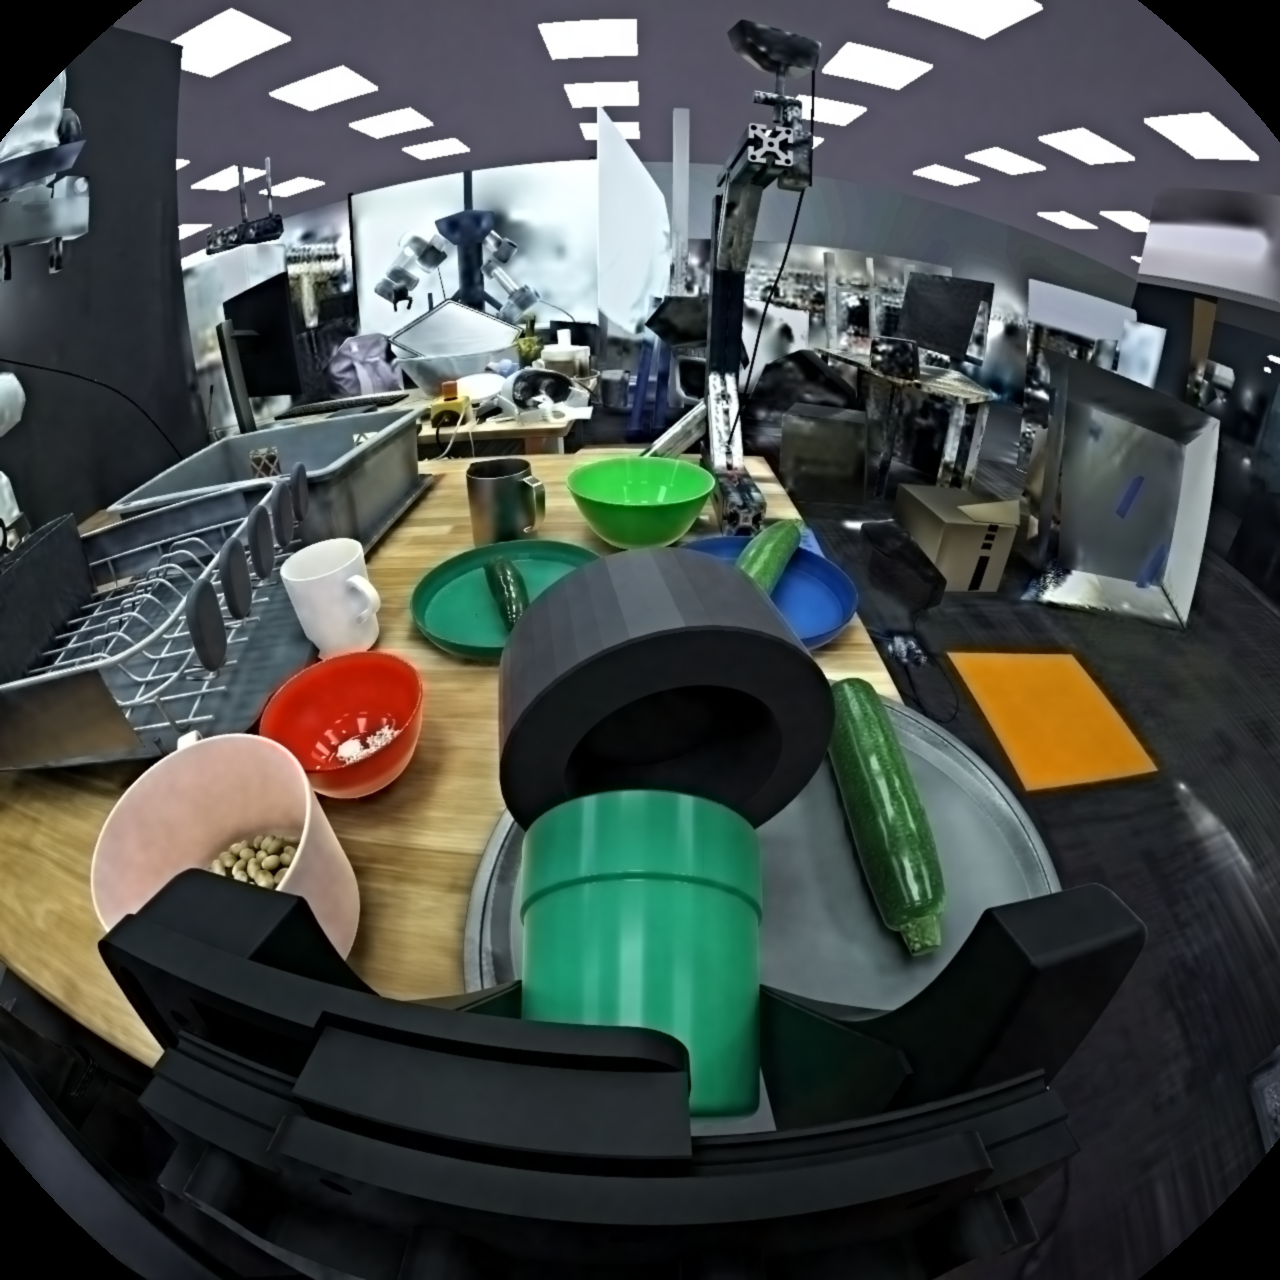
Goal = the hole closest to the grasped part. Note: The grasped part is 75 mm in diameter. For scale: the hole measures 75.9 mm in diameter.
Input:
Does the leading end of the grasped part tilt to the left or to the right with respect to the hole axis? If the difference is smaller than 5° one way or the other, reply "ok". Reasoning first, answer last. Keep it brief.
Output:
Leading end at (641, 858)
50 mm back along its center line: (640, 1009)
If it were straight, that would be at (678, 1003)
The difference has a component of 38.2 px to the left
At about 3.7 px/mm, that's 38.2 / 3.7 = 10.3 mm
Its tail end leans asin(10.3 / 50) = 12° that way, so its leading end points to the right
=> right

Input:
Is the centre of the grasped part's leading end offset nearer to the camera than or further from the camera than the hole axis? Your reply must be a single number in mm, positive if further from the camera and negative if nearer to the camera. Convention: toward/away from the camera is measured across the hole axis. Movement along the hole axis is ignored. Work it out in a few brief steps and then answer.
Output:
Leading end at (641, 858), hole at (676, 772)
Gap along the axis ≈ 24.6 mm
Pushed straight in, it lands at (627, 799)
Its miss has a component of 13.0 px further from the camera
Scale that way ≈ 1.8 px/mm
Offset = 13.0 / 1.8 = 7.2 mm
=> 7.2
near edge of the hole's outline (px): (658, 691)
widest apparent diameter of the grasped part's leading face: 236 px
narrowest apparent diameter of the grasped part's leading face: 120 px
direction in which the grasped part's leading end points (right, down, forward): [0.01, -0.61, 0.80]
